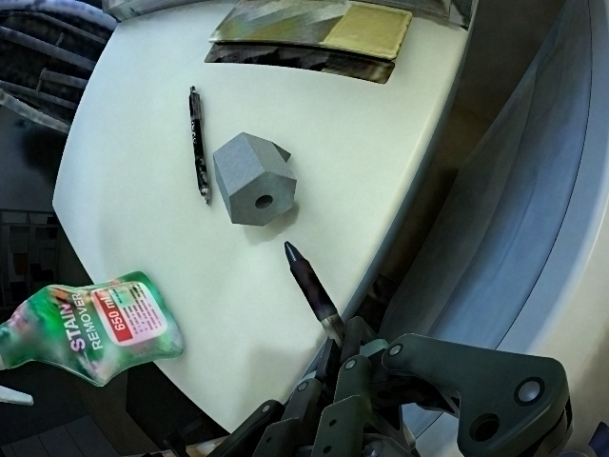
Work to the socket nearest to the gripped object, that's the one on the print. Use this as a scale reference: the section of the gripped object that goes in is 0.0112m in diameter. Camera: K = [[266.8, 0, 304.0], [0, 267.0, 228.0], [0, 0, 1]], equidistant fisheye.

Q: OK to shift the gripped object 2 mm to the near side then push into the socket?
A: No. Tilt the gripped object's tail end 4° to the near side, pivoting on its leading end. Then make that move, and guide it straight in.
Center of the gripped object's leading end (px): (286, 242)
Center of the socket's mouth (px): (264, 202)
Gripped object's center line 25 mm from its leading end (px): (306, 279)
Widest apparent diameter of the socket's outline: 19 px
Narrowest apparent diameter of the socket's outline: 12 px
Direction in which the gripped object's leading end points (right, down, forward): [-0.46, -0.76, 0.45]
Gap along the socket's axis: 32 mm
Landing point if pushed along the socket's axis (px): (265, 203)
